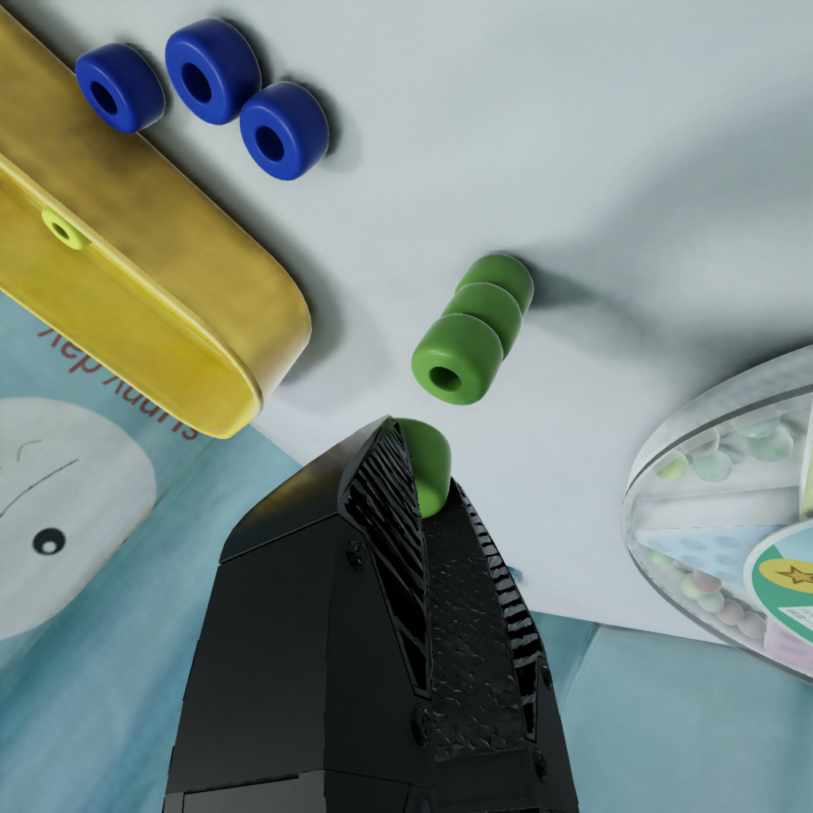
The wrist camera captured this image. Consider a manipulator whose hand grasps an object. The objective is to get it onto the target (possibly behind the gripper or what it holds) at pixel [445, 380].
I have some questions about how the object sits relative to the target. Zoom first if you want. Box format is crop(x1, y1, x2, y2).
crop(320, 320, 510, 510)
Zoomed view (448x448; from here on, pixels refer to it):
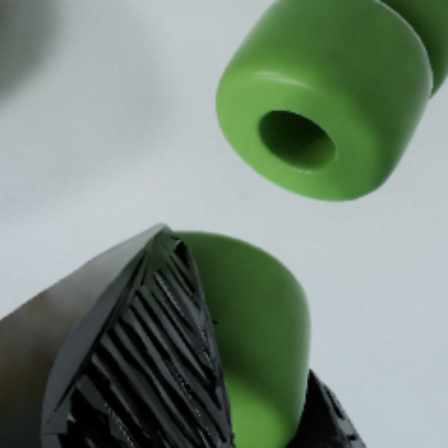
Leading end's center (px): (204, 289)
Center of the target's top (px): (296, 142)
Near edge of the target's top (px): (326, 91)
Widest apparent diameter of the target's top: 188 px
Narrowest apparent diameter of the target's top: 110 px
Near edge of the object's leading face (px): (233, 230)
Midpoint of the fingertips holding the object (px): (212, 307)
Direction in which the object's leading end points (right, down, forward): [0.15, -0.76, 0.63]
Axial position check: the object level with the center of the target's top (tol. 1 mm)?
No
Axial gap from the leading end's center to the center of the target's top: 2.65 cm
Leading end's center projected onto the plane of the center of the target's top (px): (290, 142)
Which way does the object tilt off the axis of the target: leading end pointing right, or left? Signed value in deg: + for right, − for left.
-16
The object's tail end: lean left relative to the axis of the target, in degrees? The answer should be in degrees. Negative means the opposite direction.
-16
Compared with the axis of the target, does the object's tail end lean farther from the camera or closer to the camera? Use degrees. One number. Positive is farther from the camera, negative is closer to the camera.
-10
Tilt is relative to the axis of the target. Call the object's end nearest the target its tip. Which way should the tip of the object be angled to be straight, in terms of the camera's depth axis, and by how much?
Toward the camera, 10°
